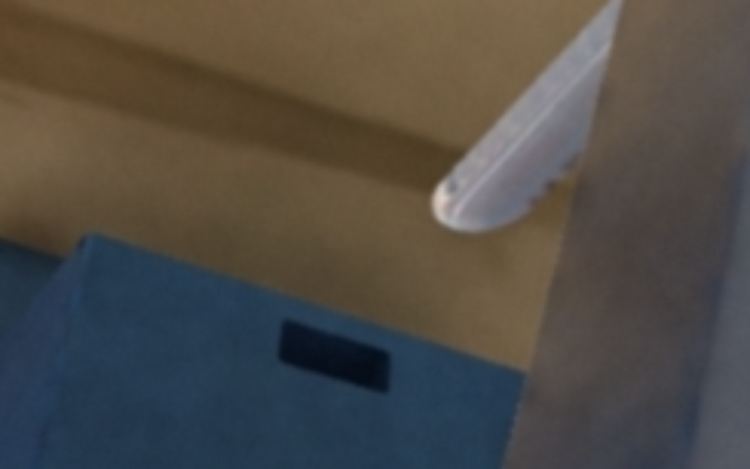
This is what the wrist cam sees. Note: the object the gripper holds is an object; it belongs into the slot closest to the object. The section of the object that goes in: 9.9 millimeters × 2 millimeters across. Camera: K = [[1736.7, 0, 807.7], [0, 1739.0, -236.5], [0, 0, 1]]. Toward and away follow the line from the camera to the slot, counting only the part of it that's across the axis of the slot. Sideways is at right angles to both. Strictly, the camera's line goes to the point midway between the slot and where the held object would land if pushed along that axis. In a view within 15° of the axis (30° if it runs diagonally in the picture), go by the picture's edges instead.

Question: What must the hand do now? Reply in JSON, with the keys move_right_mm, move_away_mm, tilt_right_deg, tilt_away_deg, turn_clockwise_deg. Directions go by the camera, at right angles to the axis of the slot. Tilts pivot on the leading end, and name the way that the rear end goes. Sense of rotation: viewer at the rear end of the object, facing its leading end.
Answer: {"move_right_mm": 0.3, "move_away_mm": 1.5, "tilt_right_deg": -1, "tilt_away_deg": 6, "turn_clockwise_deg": 8}
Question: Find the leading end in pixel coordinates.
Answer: (457,222)
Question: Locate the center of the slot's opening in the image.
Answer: (335,356)
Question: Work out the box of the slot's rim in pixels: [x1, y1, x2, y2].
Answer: [277, 317, 391, 395]
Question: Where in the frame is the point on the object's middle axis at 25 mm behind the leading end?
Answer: (588,87)
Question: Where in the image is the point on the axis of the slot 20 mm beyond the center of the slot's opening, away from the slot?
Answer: (434,251)
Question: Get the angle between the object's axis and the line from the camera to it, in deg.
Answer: 43°
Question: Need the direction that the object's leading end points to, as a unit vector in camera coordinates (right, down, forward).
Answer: [-0.60, 0.64, 0.48]
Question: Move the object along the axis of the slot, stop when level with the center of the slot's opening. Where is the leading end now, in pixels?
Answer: (326,363)
